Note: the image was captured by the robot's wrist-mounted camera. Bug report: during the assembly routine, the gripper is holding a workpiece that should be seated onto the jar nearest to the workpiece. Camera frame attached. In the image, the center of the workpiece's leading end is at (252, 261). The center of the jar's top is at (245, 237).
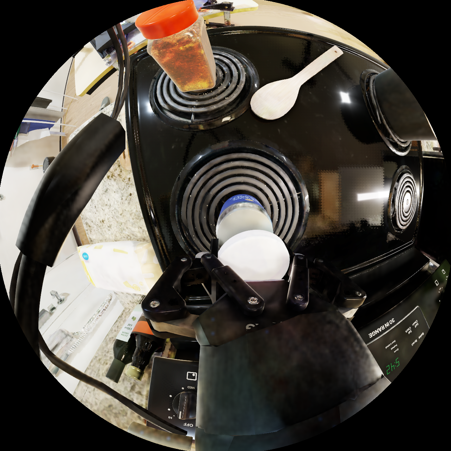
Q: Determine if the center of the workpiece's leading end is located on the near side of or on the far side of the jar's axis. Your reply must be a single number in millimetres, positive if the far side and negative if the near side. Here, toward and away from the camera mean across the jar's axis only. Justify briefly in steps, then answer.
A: Leading end at (252, 261), jar at (245, 237)
Gap along the axis ≈ 25.8 mm
Pushed straight on, it lands at (249, 248)
Its miss has a component of 12.4 px to the far side
Scale that way ≈ 0.86 px/mm
Offset = 12.4 / 0.86 = 14.4 mm
So: +14.4
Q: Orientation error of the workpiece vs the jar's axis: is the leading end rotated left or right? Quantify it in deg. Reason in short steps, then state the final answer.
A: Leading end at (252, 261)
10 mm back along its center line: (253, 268)
If it were straight, that would be at (253, 267)
The difference has a component of 0.4 px right
At about 1.16 px/mm, that's 0.4 / 1.16 = 0.3 mm
Its rear end leans asin(0.3 / 10) = 2° that way, so its leading end points left
So: left, 2°
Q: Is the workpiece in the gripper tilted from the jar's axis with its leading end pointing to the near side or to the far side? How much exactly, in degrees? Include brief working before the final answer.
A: If it were straight, the workpiece would be seen about 32° from end-on
It's seen about 40° from end-on
Its rear end leans 40 - 32 = 8° to the far side, so its leading end points to the near side
So: near side, 8°
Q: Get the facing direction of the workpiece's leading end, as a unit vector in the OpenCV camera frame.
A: [-0.02, -0.43, 0.90]
